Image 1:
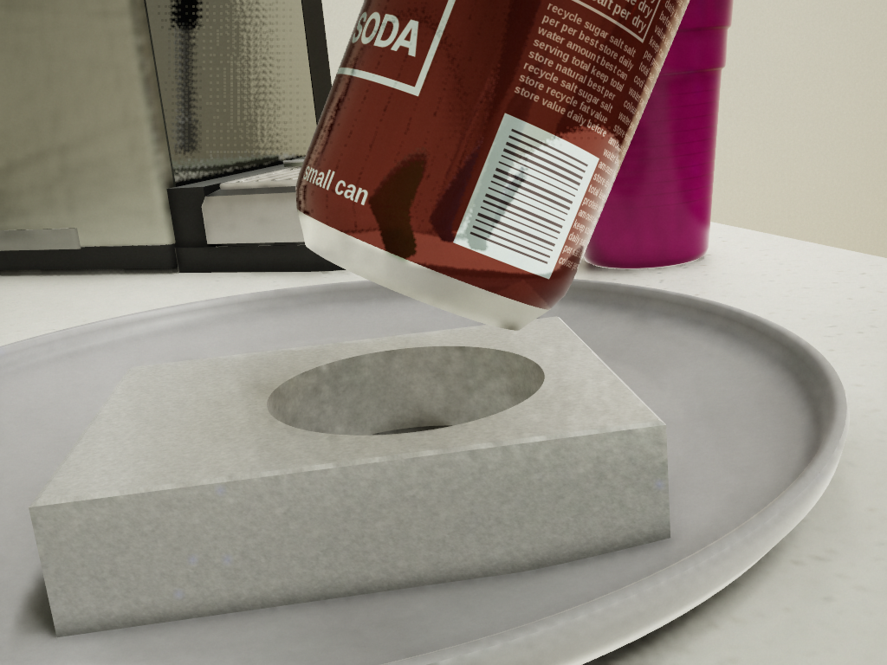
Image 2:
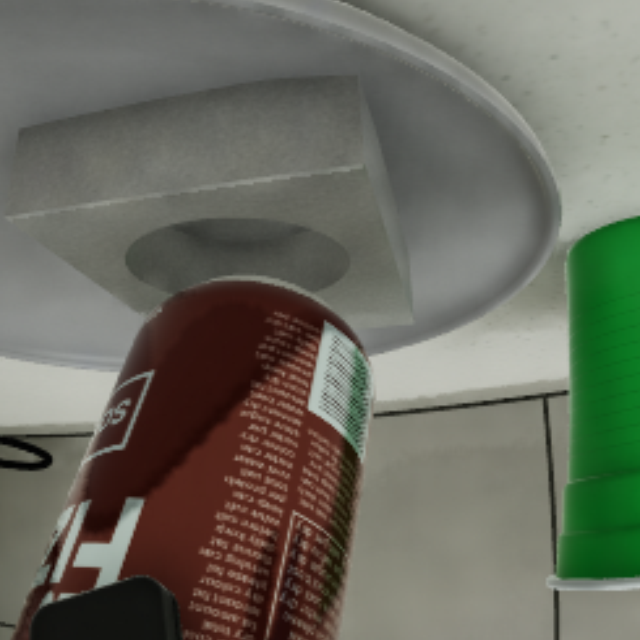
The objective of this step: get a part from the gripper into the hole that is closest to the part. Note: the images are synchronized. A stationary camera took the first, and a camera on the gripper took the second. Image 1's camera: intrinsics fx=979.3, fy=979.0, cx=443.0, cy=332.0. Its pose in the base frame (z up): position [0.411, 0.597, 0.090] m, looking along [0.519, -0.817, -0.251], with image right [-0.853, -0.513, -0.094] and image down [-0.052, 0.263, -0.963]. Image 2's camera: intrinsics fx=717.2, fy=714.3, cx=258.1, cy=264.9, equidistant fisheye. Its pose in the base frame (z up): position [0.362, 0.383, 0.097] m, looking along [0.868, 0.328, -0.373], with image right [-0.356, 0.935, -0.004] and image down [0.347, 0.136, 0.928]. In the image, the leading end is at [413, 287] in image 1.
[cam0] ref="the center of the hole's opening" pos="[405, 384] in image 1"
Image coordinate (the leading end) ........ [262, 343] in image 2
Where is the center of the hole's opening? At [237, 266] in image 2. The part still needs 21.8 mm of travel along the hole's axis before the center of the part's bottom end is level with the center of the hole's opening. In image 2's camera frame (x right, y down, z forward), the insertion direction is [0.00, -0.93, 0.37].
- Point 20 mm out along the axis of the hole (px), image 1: [395, 290]
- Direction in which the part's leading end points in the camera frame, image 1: [-0.37, 0.92, 0.12]
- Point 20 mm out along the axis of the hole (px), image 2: [236, 342]
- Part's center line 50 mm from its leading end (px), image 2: [210, 529]
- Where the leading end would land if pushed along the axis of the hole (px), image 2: [262, 258]
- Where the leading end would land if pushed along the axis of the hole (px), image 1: [424, 393]
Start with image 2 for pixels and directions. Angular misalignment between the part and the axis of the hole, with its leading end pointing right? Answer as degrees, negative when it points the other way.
12
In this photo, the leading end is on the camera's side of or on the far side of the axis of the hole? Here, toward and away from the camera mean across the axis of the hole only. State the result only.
Camera's side
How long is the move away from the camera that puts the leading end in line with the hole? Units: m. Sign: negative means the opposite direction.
0.005
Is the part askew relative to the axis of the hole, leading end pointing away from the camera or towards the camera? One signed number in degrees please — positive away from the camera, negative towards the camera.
26
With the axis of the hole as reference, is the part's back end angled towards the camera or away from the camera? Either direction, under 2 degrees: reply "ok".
Towards
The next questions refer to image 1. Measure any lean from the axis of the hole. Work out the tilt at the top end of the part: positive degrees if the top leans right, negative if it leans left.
+28°
